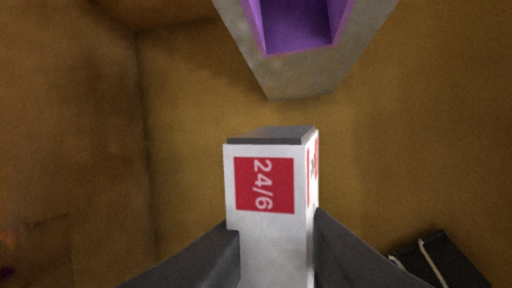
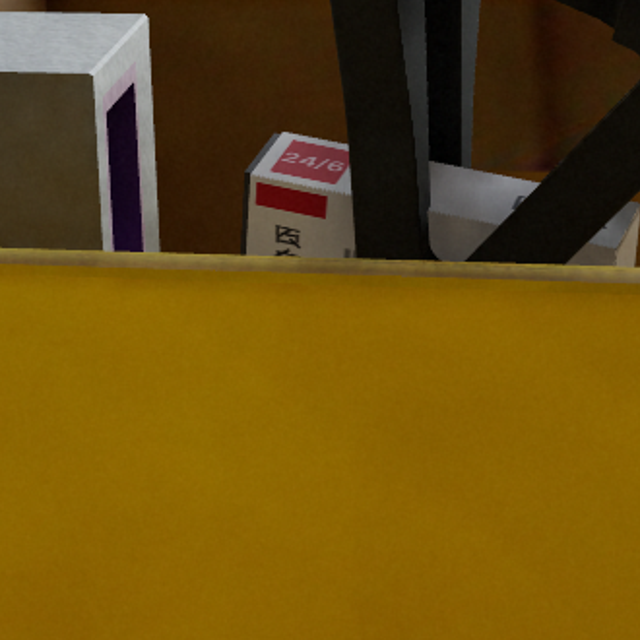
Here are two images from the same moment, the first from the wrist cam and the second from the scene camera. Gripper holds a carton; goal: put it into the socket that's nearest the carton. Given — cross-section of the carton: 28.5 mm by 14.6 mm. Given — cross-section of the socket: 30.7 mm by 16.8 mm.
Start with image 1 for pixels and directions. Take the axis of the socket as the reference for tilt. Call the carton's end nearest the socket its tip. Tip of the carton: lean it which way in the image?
Left
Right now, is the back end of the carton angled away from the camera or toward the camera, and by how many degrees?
Away from the camera, 8 degrees
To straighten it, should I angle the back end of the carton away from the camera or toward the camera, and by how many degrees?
Toward the camera, 8 degrees
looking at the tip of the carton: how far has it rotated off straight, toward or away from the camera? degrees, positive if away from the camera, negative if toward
-8°
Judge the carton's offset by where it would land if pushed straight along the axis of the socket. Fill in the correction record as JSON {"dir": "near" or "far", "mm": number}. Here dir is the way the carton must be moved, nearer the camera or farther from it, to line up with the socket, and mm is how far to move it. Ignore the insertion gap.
{"dir": "near", "mm": 3.5}
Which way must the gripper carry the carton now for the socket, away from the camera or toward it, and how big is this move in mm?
Toward the camera, 3.5 mm.
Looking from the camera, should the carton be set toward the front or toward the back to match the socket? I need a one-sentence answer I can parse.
It should be set toward the front.
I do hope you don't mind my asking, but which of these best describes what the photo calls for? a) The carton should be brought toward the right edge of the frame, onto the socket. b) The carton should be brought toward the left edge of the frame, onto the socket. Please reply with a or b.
a
